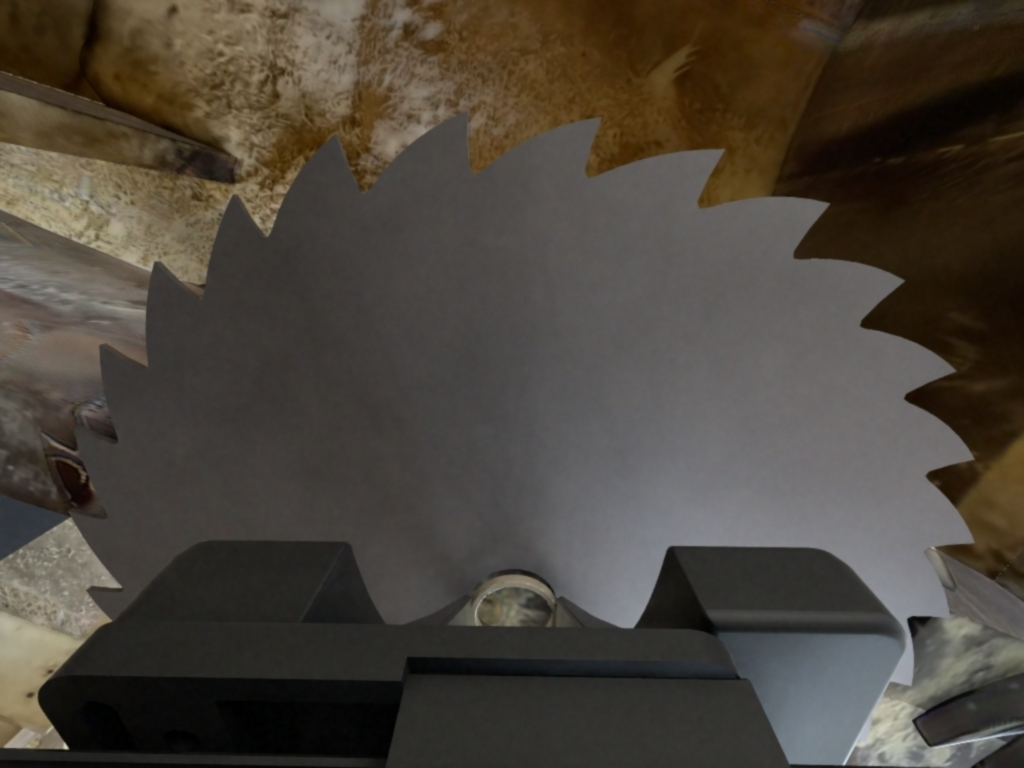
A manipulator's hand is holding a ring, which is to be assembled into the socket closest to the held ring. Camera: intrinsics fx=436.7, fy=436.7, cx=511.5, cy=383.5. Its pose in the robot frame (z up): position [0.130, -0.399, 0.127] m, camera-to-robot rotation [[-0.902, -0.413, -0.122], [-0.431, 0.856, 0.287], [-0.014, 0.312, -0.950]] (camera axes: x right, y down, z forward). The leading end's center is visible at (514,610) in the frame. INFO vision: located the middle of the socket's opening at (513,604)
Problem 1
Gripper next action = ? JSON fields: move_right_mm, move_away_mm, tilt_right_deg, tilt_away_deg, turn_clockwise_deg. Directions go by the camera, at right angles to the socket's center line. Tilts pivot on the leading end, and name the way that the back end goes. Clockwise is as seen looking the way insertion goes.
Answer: {"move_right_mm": -0.1, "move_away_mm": 2.0, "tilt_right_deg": 0, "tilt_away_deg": 0, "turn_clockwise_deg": 0}
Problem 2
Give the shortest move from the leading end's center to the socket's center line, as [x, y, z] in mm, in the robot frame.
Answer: [-0.8, 1.9, 0.0]
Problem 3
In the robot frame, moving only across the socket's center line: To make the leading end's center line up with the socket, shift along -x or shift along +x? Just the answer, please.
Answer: -x
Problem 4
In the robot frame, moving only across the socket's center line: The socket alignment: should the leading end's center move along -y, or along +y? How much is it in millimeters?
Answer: +y, 1.9 mm
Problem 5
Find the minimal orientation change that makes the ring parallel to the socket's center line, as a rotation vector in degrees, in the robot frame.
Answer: [0, 0, 0]
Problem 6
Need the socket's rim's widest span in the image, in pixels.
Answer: 86 px
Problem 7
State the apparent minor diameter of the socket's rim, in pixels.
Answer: 68 px
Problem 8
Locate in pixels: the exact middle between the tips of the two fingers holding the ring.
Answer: (512,606)
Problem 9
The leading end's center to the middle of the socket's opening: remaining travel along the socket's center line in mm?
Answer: 4.8 mm
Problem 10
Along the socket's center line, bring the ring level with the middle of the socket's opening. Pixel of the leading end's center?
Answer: (514,599)
